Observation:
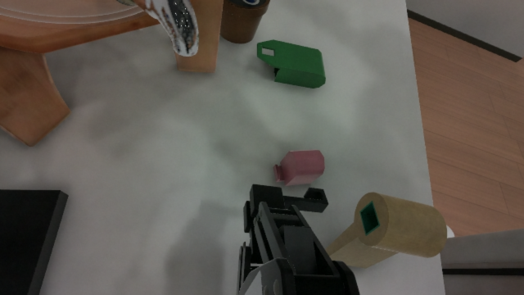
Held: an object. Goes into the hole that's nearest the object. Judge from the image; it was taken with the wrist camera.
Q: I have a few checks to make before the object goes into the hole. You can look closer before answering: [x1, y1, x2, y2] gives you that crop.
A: [260, 155, 400, 295]
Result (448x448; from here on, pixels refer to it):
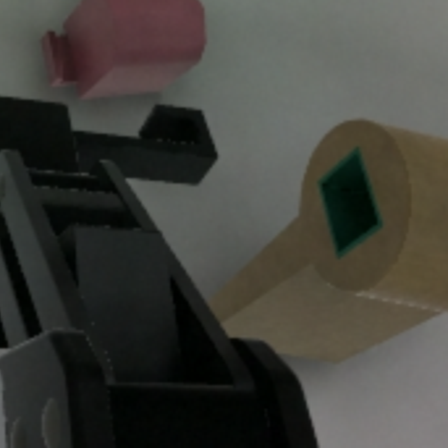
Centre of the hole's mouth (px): (348, 202)
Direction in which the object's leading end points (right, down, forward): [0.96, 0.16, 0.24]
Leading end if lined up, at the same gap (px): (192, 167)
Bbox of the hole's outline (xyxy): [320, 152, 378, 252]
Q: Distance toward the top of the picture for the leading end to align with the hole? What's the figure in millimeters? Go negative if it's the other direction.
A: -5
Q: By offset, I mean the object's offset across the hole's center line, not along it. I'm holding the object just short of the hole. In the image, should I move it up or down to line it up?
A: down
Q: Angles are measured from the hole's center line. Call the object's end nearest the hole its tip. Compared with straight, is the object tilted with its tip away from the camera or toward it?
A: It's tilted with its tip away from the camera.
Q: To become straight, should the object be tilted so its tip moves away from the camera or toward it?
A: It should be tilted so its tip moves toward the camera.
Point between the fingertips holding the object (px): (4, 133)
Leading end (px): (200, 147)
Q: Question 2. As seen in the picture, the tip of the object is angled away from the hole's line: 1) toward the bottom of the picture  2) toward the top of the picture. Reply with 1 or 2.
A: 2
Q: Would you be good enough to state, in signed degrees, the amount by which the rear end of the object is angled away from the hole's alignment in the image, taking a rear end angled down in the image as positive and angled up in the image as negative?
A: +6°
